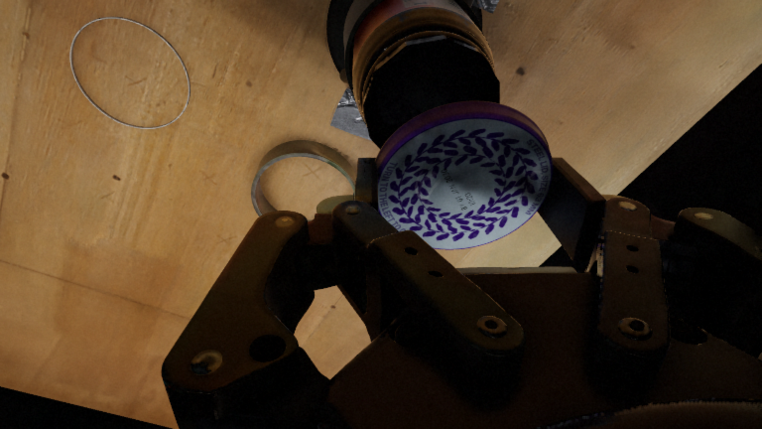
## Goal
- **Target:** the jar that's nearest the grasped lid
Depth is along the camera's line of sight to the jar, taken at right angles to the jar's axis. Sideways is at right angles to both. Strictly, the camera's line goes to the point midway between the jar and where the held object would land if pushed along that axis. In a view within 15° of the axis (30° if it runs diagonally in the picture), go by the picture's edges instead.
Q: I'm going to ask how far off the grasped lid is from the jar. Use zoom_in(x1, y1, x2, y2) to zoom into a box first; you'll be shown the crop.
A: zoom_in(320, 0, 640, 320)
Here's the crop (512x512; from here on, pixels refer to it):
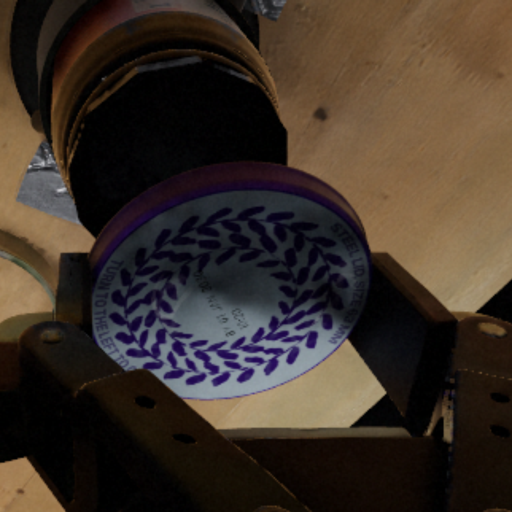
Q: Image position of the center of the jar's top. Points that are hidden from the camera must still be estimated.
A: (179, 177)
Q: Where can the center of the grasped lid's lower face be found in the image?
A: (222, 286)
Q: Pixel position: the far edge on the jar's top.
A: (209, 266)
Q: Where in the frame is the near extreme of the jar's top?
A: (143, 71)
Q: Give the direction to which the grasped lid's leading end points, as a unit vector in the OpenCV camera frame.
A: [-0.04, -0.70, 0.71]
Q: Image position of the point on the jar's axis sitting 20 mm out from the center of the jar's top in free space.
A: (189, 209)
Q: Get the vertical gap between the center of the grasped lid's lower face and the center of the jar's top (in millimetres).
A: 40 mm
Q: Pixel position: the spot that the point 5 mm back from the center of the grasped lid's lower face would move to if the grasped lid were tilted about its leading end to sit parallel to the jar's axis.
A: (226, 297)
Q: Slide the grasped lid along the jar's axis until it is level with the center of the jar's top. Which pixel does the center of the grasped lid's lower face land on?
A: (197, 212)
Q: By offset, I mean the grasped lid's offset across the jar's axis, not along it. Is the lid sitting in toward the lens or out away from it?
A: out
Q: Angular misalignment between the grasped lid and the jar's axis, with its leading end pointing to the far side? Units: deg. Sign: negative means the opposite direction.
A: -8
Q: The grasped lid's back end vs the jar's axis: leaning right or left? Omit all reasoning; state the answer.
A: left
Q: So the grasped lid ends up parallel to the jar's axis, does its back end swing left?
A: no
